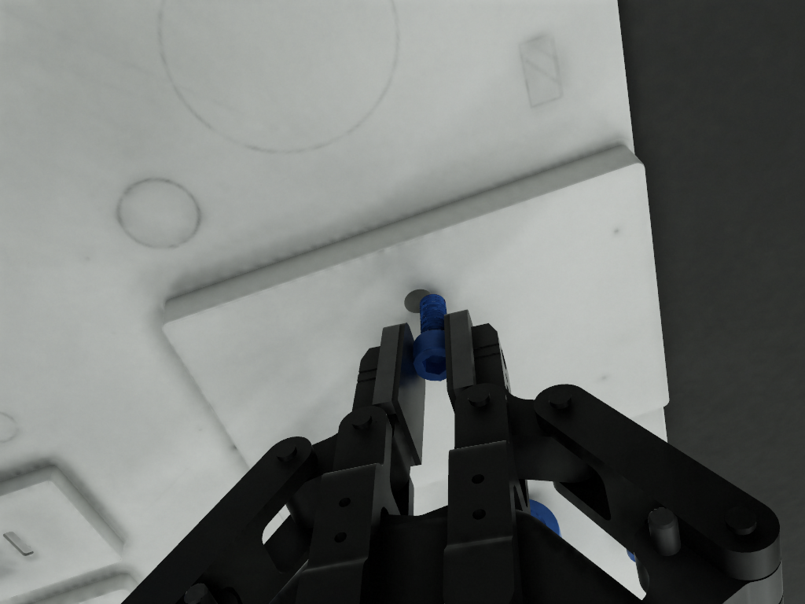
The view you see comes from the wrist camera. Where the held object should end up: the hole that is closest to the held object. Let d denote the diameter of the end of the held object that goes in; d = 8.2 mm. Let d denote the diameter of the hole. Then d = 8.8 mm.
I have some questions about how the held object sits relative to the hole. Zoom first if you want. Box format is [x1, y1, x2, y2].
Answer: [400, 280, 520, 400]
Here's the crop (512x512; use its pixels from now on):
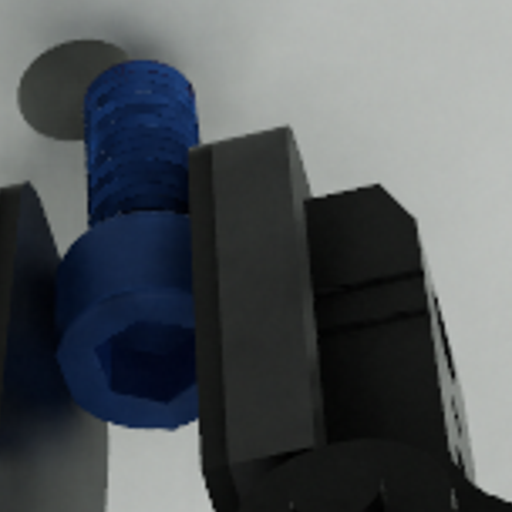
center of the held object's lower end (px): [139, 100]
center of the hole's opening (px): [79, 91]
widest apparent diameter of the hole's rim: 123 px
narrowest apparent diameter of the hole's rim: 97 px
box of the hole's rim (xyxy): [18, 41, 138, 140]
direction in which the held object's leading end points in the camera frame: [-0.01, -0.61, 0.80]
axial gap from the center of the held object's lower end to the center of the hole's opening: 2 mm
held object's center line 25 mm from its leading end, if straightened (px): [212, 317]
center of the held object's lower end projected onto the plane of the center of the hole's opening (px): [133, 83]
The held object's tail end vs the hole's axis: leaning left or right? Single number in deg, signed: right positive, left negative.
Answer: -9
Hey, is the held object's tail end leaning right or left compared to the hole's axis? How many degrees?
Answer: left, 9°
